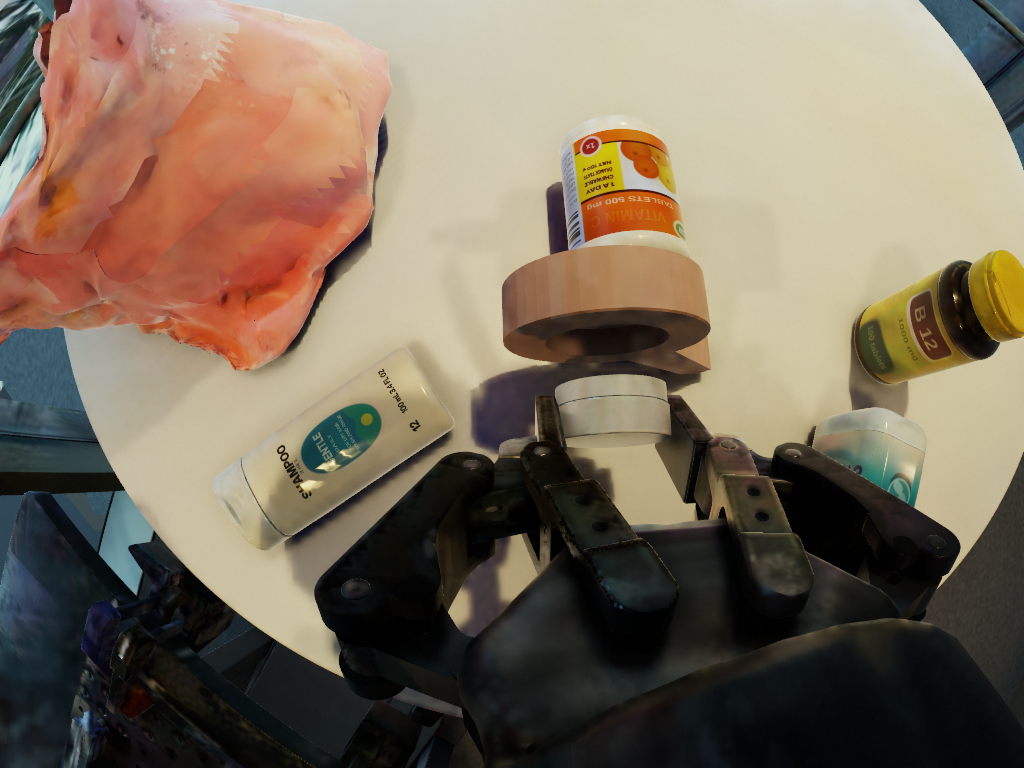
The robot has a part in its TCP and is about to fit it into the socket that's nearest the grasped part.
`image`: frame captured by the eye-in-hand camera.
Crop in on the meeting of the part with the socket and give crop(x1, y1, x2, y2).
crop(490, 280, 730, 520)
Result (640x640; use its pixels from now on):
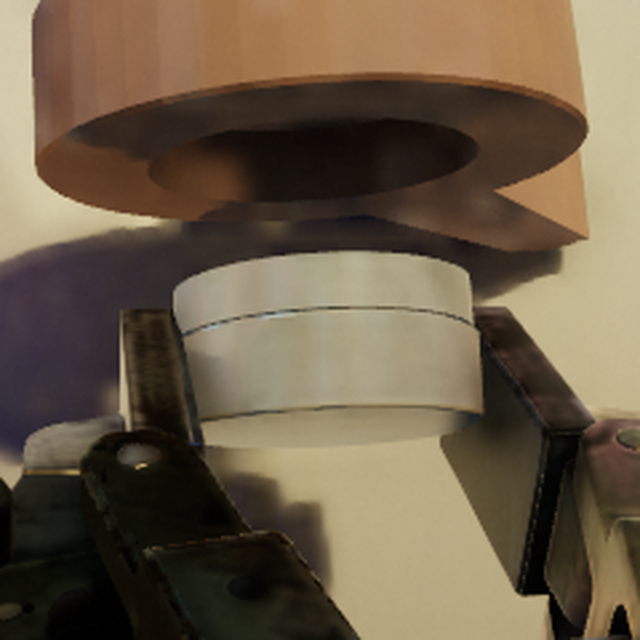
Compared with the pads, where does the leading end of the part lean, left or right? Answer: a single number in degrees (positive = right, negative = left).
0
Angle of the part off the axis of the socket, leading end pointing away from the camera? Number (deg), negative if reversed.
5
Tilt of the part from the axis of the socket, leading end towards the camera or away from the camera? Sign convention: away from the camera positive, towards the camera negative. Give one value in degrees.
5
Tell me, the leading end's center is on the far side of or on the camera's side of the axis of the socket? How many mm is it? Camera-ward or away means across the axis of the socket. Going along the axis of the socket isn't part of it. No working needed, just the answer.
0.1 mm to the far side
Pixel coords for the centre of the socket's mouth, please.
(313, 164)
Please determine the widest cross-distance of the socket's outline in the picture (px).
331
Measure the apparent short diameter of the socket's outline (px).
81
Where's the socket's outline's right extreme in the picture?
(478, 153)
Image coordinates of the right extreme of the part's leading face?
(469, 282)
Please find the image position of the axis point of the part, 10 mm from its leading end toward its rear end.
(325, 368)
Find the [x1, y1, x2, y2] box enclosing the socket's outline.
[148, 117, 478, 202]
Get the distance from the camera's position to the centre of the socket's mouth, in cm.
17.1 cm
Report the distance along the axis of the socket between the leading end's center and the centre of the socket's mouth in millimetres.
16.4 mm
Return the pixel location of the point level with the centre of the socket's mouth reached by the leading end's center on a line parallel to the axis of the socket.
(312, 164)
